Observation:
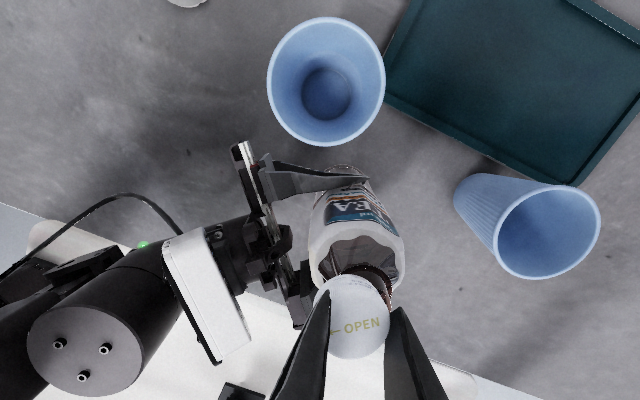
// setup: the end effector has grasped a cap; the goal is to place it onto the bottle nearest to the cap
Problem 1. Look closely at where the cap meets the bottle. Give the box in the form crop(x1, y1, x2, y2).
crop(260, 210, 440, 390)
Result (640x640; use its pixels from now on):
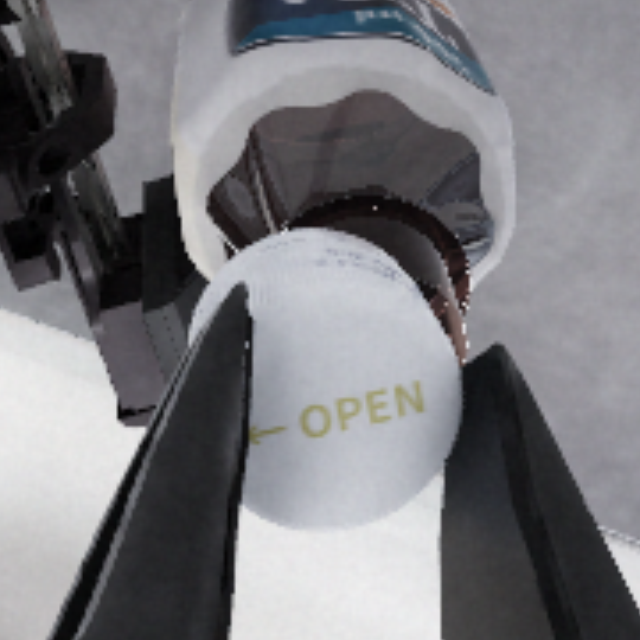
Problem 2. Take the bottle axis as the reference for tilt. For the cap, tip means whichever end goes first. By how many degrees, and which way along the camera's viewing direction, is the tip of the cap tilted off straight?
9.5° away from the camera
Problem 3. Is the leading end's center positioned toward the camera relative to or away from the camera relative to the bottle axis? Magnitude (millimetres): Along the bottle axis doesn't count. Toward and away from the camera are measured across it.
Toward, 8 mm
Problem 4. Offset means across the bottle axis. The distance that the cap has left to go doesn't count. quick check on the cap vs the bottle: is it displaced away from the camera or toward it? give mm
toward the camera, 8 mm
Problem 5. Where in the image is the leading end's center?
(307, 342)
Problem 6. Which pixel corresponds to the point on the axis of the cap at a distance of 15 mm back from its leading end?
(333, 412)
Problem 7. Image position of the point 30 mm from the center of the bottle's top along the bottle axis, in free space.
(415, 548)
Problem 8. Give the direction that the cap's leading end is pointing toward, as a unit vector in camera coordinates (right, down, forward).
[-0.09, -0.12, 0.99]
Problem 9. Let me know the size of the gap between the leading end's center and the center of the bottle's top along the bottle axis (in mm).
7 mm
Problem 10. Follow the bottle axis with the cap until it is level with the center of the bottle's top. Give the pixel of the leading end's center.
(303, 306)
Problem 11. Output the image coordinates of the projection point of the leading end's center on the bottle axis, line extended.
(383, 388)
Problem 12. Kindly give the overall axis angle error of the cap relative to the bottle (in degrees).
12.4 degrees
